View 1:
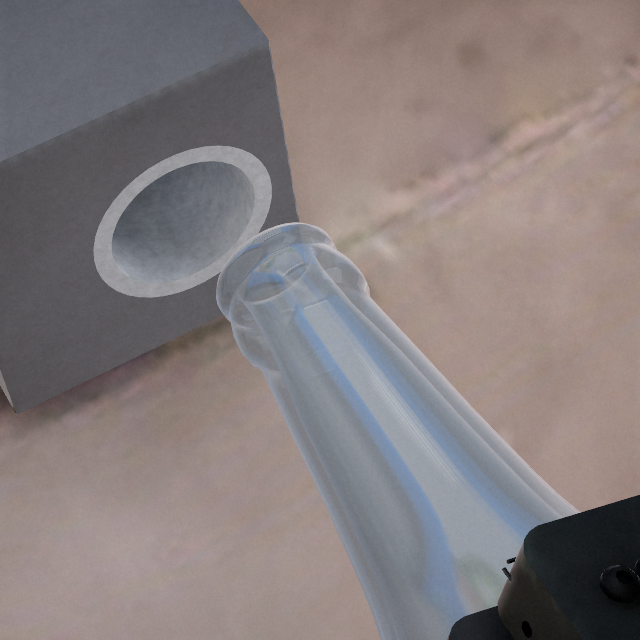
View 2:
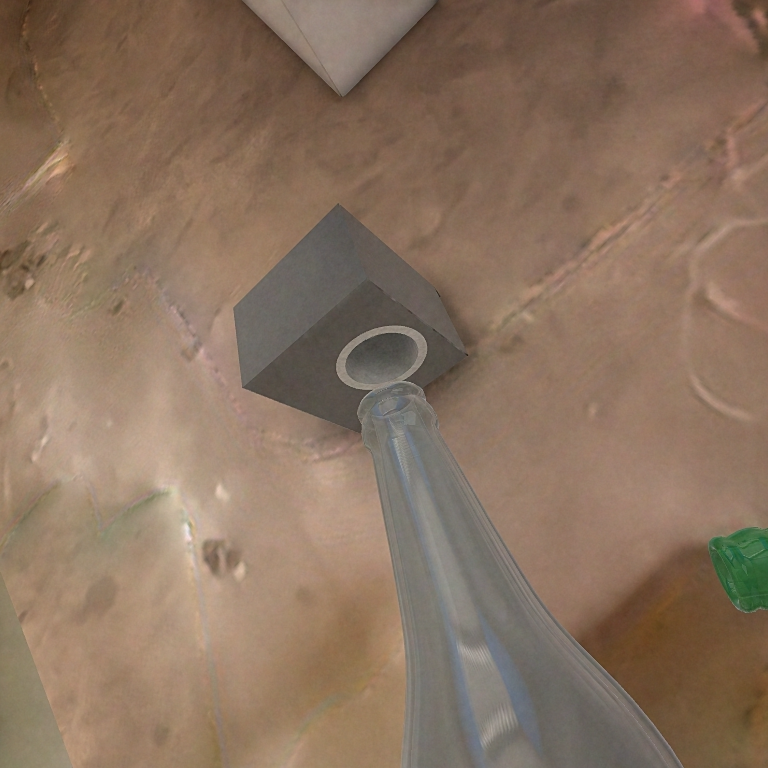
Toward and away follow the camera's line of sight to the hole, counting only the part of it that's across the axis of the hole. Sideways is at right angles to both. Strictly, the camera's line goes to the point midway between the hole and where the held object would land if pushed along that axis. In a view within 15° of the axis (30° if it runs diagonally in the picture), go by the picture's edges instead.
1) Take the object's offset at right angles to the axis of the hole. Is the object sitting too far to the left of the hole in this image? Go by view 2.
Yes

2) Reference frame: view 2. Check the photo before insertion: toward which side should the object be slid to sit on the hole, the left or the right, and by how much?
The right, 2.8 mm

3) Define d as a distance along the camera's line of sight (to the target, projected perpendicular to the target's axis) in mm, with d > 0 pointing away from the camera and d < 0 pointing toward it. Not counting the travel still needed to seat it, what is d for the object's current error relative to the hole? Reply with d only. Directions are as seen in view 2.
-17.8

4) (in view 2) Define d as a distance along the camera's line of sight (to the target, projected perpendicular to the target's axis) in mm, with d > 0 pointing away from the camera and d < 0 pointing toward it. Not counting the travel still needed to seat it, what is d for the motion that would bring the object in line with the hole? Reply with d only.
17.8

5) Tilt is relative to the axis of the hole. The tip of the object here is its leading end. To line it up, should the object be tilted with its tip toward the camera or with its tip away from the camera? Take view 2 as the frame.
Tilt it 3° with its tip away from the camera.

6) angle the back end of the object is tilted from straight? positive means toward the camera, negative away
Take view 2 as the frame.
-3°

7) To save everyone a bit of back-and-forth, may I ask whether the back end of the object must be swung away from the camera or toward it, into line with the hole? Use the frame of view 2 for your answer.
Toward
